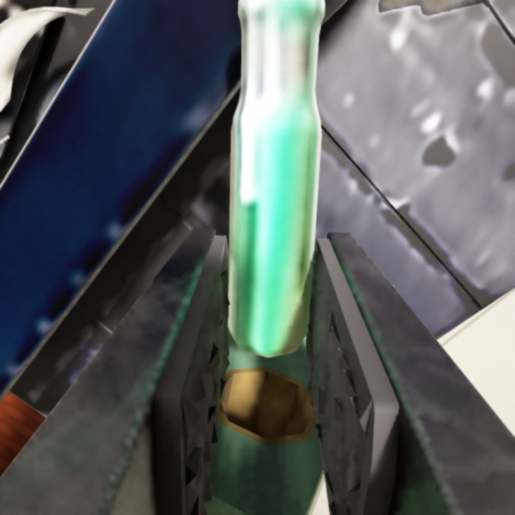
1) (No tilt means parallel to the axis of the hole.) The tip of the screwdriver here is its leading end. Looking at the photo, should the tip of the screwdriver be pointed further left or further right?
It should be pointed further left.

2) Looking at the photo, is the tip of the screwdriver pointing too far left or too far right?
It's pointing too far right.

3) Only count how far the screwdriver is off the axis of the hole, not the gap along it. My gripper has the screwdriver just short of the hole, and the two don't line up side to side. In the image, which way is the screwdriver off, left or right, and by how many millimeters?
Left, 2.4 mm

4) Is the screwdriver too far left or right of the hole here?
left

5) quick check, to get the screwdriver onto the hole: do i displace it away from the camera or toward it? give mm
away from the camera, 2.1 mm
